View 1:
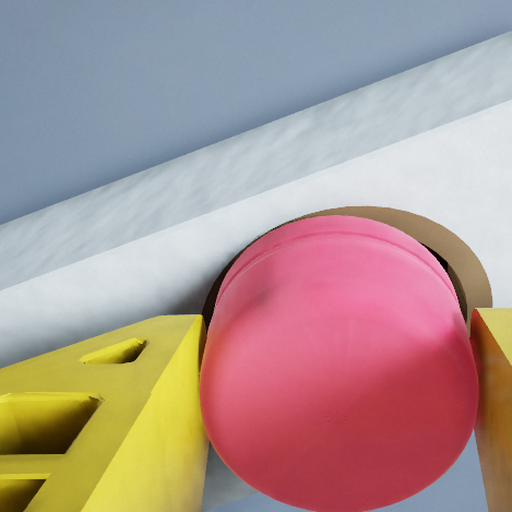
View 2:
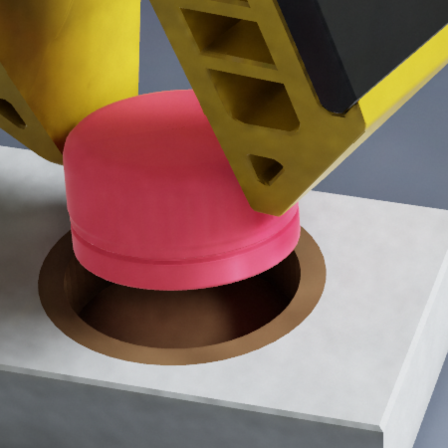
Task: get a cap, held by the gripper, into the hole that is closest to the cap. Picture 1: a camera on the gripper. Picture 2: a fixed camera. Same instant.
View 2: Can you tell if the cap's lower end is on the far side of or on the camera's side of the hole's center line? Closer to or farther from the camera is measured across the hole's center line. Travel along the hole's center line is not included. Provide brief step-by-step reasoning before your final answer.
View 2: leading end at (187, 240), hole at (182, 275)
View 1: leading end at (336, 322), hole at (348, 328)
Let g be the gap along the axis, d the offset away from view 2's camera, and s the offset to the right in view 2
s ≈ 1.0 mm
In view 2 it looks 4.8 mm out along the axis: 0.8 g + 0.6 d = 4.8
In view 1 it looks -1.1 mm out along the axis: 0.69 g - 0.63 d - 0.36 s = -1.1
Solving: g = 2.8 mm, d = 4.3 mm
Answer: far side
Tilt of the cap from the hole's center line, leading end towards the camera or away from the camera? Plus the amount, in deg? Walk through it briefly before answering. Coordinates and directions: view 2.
Leading end at (187, 240)
10 mm back along its center line: (181, 173)
If it were straight, that would be at (183, 179)
The difference has a component of 7.3 px away from the camera
At about 4.16 px/mm, that's 7.3 / 4.16 = 1.8 mm
Its back end leans asin(1.8 / 10) = 10° that way, so its leading end points towards the camera
Answer: 10° towards
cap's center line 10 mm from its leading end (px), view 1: (337, 374)
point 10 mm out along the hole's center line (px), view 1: (360, 386)
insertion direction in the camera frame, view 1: [-0.10, -0.45, 0.89]
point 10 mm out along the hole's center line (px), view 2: (178, 215)
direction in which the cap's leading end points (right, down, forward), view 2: [0.03, 0.88, 0.48]
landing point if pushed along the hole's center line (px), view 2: (188, 256)
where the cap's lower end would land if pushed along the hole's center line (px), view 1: (333, 307)
